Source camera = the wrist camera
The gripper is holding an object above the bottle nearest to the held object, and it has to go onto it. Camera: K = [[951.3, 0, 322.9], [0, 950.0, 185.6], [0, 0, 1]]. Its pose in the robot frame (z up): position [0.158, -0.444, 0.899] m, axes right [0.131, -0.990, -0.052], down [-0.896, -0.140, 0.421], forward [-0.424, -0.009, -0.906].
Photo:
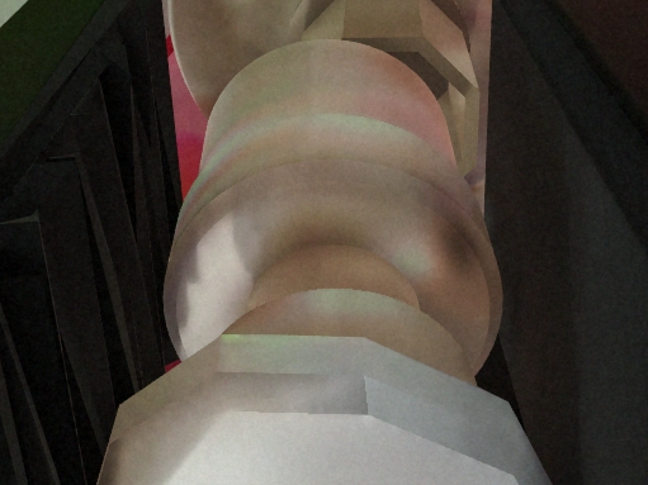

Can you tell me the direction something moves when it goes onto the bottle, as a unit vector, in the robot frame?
[0.00, 0.00, -1.00]

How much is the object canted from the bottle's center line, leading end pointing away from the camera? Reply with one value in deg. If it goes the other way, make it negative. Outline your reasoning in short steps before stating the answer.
Leading end at (327, 156)
30 mm back along its center line: (322, 350)
If it were straight, that would be at (305, 330)
The difference has a component of 20.4 px further from the camera
At about 12.3 px/mm, that's 20.4 / 12.3 = 1.7 mm
Its rear end leans asin(1.7 / 30) = 3° that way, so its leading end points nearer to the camera
=> -3

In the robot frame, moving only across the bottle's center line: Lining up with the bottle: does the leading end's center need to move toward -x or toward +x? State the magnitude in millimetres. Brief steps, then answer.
Move to the right ≈ 5.3 mm, along [0.09, -1.00, 0.00]
Move further from the camera ≈ -1.6 mm, along [-1.00, -0.09, 0.00]
x: 5.3 × 0.09 + -1.6 × -1.0 = 2.1 mm
=> +x, 2.1 mm

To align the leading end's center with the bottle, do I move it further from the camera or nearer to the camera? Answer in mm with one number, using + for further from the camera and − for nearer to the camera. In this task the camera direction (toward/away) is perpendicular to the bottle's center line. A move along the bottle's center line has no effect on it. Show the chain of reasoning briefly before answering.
Leading end at (327, 156), bottle at (382, 131)
Gap along the axis ≈ 3.3 mm
Pushed straight on, it lands at (328, 143)
Its miss has a component of 15.0 px further from the camera
Scale that way ≈ 9.38 px/mm
Offset = 15.0 / 9.38 = 1.6 mm
=> -1.6

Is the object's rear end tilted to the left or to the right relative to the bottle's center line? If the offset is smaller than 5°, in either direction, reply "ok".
ok

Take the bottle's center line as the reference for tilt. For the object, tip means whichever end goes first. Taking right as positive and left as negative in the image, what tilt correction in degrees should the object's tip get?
2°

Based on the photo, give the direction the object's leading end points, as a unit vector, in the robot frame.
[0.05, 0.04, -1.00]
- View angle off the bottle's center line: 22°
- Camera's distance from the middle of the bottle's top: 9.4 cm
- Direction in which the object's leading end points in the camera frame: [0.01, -0.47, 0.88]
